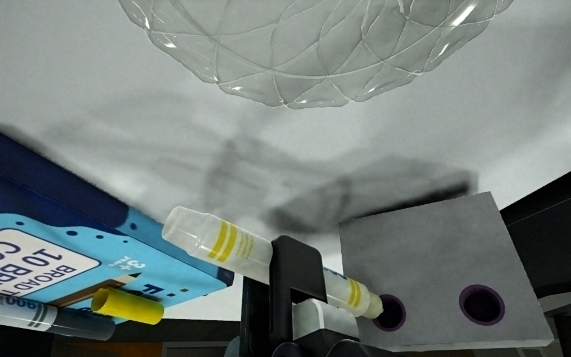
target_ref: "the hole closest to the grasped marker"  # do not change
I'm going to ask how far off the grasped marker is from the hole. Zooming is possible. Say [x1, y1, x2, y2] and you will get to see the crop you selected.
[320, 240, 430, 350]
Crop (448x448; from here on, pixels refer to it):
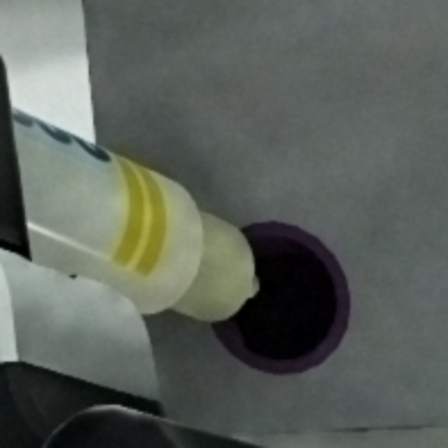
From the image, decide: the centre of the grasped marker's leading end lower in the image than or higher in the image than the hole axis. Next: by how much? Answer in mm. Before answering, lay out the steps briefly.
Leading end at [253, 286], hole at [274, 295]
Gap along the axis ≈ 12.4 mm
Pushed straight in, it lands at [275, 307]
Its miss has a component of 11.5 px toward the bottom of the picture
Scale that way ≈ 8.52 px/mm
Offset = 11.5 / 8.52 = 1.3 mm
=> Lower, 1.3 mm
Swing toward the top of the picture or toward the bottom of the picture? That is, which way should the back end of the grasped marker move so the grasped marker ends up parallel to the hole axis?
Down
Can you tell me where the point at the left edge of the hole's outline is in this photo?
[216, 301]
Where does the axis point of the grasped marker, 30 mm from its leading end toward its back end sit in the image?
[85, 216]
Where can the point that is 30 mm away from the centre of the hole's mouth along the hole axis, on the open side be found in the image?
[215, 240]
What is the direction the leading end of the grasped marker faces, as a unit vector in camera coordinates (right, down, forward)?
[0.75, 0.46, 0.47]
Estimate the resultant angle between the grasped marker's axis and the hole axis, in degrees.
23°
